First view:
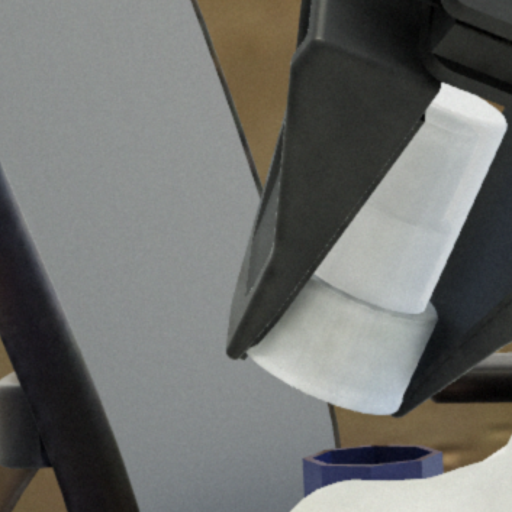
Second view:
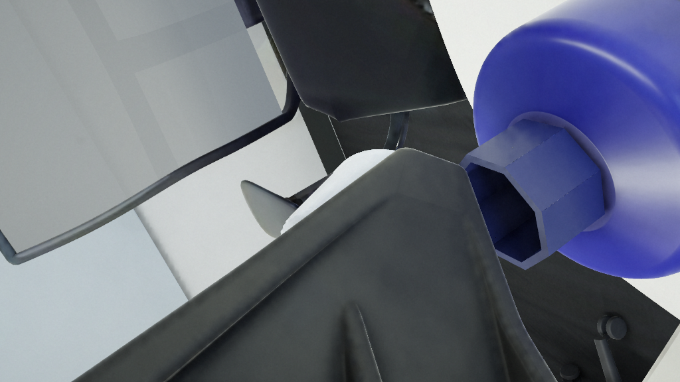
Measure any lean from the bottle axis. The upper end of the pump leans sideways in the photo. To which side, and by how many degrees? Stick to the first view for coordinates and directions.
Right, 26.4°
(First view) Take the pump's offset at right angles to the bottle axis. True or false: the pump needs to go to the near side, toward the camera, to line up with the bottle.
True
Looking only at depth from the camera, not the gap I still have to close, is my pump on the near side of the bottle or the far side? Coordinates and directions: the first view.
It's on the far side.
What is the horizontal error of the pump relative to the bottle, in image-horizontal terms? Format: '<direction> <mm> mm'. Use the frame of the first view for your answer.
left 7.8 mm
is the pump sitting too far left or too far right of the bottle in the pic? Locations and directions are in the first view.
too far left
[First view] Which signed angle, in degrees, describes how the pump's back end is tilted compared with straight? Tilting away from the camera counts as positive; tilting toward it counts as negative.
-9.6°
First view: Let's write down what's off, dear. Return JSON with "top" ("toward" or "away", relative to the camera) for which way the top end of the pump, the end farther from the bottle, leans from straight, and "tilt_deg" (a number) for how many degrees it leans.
{"top": "toward", "tilt_deg": 9.6}
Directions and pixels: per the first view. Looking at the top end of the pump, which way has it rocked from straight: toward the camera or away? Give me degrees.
Toward the camera, 9.6°
